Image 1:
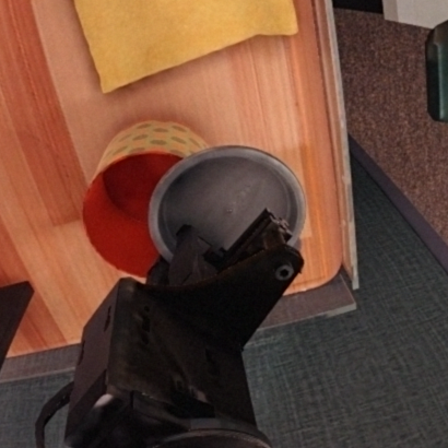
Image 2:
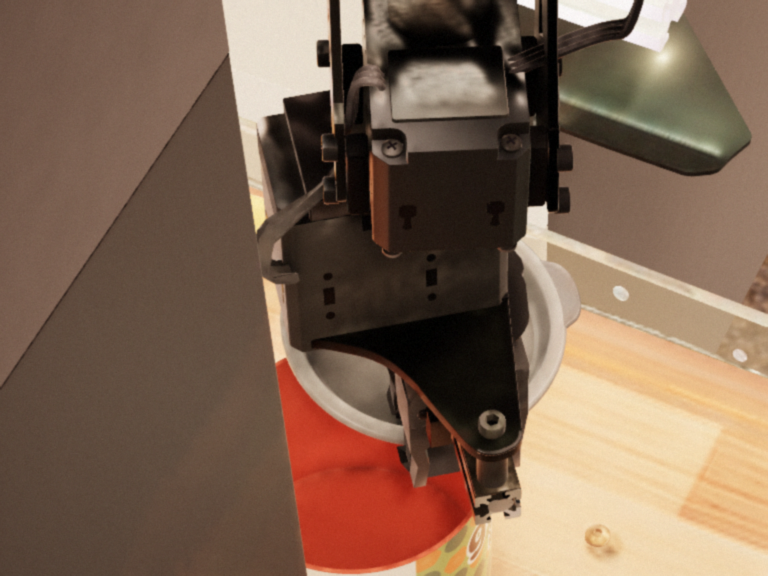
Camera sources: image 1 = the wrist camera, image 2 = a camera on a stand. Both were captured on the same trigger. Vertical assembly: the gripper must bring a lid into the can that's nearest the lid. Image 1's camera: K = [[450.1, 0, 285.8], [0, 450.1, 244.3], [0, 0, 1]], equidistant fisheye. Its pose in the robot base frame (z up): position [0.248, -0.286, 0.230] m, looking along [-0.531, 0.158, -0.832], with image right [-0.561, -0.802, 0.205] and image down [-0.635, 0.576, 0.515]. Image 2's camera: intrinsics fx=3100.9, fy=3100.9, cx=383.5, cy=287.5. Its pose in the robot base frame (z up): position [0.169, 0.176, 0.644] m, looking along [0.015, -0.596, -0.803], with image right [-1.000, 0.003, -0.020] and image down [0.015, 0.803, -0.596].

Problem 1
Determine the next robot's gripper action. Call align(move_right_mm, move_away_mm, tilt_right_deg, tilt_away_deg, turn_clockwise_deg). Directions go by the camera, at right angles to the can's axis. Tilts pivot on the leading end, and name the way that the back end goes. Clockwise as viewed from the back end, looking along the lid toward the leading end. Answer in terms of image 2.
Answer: align(-16.7, -28.1, -4, 3, 0)
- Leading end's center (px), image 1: (226, 212)
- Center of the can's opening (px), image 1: (153, 219)
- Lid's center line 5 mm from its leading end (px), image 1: (228, 218)
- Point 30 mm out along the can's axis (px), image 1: (149, 256)
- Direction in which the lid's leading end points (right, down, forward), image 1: [-0.21, -0.59, 0.78]
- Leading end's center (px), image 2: (421, 335)
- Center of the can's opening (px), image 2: (353, 454)
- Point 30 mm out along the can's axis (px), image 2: (349, 378)
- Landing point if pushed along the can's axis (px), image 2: (422, 351)
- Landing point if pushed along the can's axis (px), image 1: (225, 205)
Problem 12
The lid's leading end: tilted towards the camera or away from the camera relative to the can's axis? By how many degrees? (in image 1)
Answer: 5° towards
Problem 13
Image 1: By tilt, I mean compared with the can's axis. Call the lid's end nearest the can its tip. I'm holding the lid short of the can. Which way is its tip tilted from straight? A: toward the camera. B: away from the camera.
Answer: A
